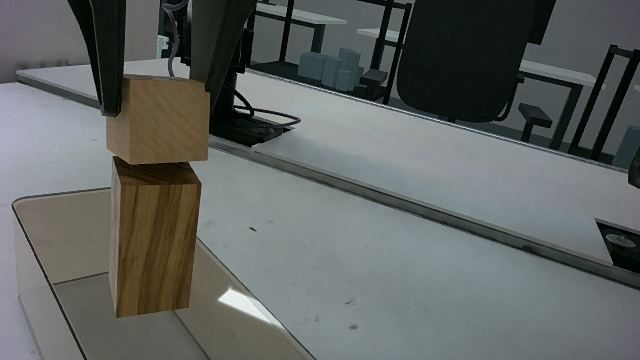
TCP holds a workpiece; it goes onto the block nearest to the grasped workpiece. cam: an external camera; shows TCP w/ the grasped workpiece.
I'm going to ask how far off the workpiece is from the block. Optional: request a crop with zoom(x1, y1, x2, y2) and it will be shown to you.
zoom(80, 30, 260, 210)
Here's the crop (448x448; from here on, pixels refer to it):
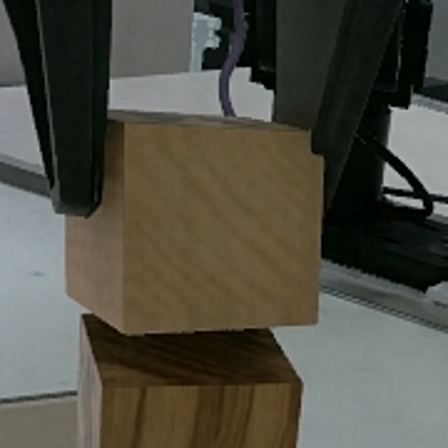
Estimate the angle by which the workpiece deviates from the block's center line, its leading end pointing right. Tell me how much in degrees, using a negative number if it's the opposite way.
2.8
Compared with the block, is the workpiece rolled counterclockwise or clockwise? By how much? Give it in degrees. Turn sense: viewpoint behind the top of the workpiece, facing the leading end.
Counterclockwise, 9.5°
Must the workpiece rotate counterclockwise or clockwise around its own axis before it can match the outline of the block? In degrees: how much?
Clockwise, 9.5°
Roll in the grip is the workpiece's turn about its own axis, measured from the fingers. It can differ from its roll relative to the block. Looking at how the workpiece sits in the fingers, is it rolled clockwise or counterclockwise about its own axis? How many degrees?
Counterclockwise, 9.3°
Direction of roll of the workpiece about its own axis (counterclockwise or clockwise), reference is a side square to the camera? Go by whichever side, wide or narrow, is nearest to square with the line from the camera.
Counterclockwise
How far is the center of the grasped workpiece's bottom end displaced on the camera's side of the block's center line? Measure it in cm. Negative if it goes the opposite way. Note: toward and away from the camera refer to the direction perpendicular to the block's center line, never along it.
-0.1
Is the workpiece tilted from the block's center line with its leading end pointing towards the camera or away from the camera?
Towards
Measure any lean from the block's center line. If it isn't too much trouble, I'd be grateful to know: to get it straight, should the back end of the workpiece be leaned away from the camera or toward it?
Toward
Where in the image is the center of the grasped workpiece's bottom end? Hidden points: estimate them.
(190, 310)
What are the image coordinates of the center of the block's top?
(189, 346)
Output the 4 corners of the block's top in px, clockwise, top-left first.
(78, 311), (262, 312), (305, 383), (101, 387)
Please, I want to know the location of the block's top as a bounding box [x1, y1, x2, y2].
[78, 311, 305, 387]
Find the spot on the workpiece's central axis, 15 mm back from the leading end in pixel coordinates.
(192, 215)
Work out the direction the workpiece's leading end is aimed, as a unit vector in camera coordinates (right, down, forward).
[-0.09, 0.97, 0.23]
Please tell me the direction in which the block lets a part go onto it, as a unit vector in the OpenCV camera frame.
[-0.19, 0.91, 0.37]
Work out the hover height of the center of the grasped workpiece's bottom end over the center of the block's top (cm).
0.6 cm
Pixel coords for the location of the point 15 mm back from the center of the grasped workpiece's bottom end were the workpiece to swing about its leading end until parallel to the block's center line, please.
(196, 219)
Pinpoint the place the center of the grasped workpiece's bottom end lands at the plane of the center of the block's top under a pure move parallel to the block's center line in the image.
(188, 344)
